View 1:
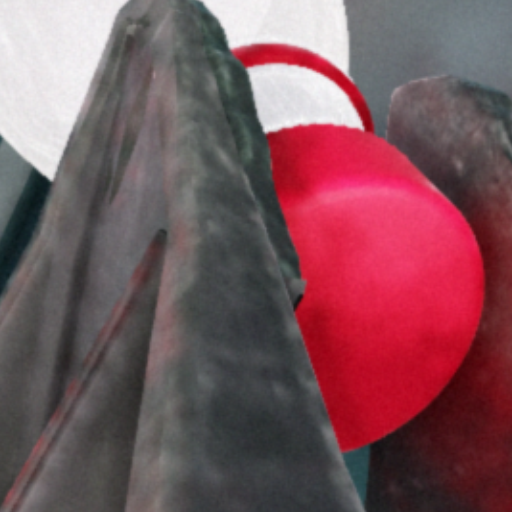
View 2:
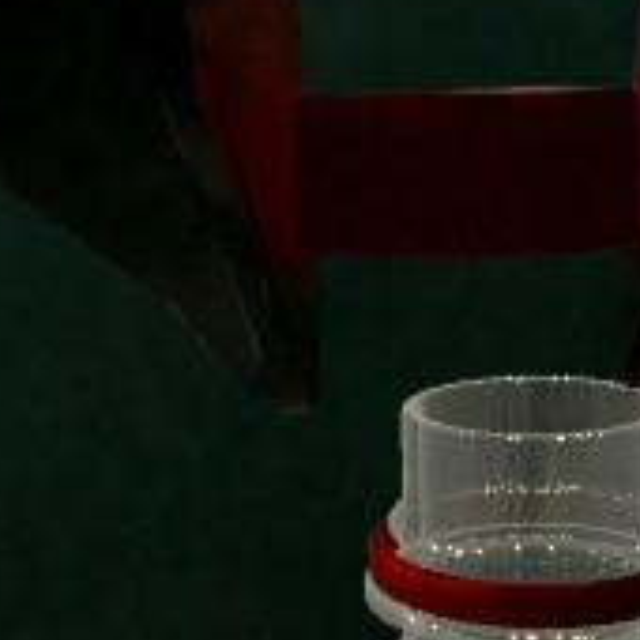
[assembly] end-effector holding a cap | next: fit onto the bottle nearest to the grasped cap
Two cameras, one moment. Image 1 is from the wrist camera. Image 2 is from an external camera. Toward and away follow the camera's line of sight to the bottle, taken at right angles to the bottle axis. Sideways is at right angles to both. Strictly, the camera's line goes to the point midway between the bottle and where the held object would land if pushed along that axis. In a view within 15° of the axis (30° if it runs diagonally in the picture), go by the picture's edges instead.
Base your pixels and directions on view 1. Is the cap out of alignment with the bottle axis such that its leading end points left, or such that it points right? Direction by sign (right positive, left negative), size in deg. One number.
-1

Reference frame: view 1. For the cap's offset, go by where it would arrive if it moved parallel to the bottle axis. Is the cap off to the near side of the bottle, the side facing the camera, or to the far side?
near

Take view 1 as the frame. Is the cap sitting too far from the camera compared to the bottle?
No

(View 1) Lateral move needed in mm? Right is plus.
3.0 mm

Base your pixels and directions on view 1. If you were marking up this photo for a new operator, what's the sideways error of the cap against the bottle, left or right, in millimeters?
Left, 3.0 mm

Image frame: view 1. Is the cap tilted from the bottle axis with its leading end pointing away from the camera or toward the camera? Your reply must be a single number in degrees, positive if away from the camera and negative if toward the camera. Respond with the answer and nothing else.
1
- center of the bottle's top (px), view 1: [295, 212]
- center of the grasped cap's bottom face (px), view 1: [298, 261]
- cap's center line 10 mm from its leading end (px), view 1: [334, 308]
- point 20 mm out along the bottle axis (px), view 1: [361, 299]
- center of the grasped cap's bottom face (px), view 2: [466, 238]
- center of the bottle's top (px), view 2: [535, 403]
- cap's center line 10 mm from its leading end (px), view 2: [464, 128]
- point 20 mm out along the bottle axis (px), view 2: [533, 186]
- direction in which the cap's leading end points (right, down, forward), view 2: [0.03, 0.99, 0.14]
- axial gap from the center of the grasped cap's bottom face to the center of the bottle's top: 15.3 mm
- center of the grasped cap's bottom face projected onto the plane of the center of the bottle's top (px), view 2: [469, 402]
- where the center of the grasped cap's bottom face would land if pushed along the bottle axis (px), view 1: [252, 196]

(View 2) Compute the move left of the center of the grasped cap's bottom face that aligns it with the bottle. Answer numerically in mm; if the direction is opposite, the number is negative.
-6.1
